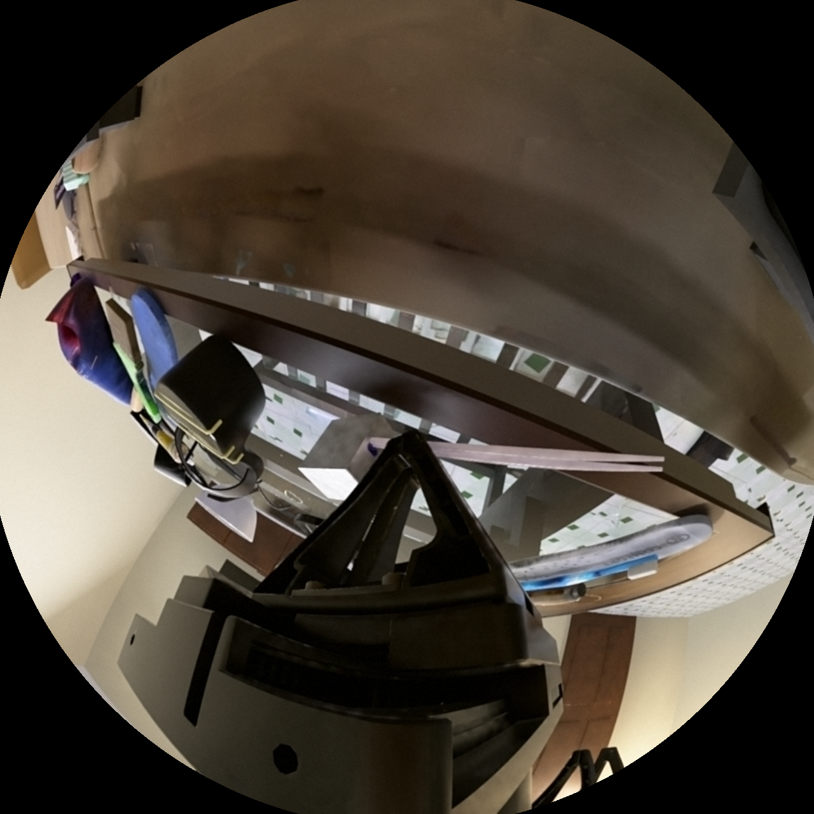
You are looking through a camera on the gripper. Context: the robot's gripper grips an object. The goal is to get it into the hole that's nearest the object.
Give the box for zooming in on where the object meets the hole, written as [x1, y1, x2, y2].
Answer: [320, 400, 420, 500]
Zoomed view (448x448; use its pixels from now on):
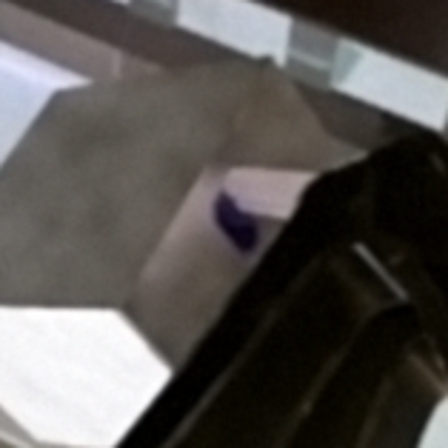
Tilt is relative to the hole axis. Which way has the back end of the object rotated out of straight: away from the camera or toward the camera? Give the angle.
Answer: Toward the camera, 10°
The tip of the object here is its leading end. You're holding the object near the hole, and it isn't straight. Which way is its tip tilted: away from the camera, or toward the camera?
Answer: away
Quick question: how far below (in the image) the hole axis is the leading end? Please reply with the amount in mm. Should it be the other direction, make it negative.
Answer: -3
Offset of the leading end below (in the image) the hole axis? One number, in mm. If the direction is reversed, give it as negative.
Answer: -3
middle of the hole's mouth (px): (237, 223)
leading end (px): (241, 189)
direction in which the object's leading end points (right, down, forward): [-0.70, 0.02, 0.71]
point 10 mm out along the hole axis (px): (313, 218)
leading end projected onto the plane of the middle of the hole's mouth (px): (235, 189)
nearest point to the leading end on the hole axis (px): (243, 222)
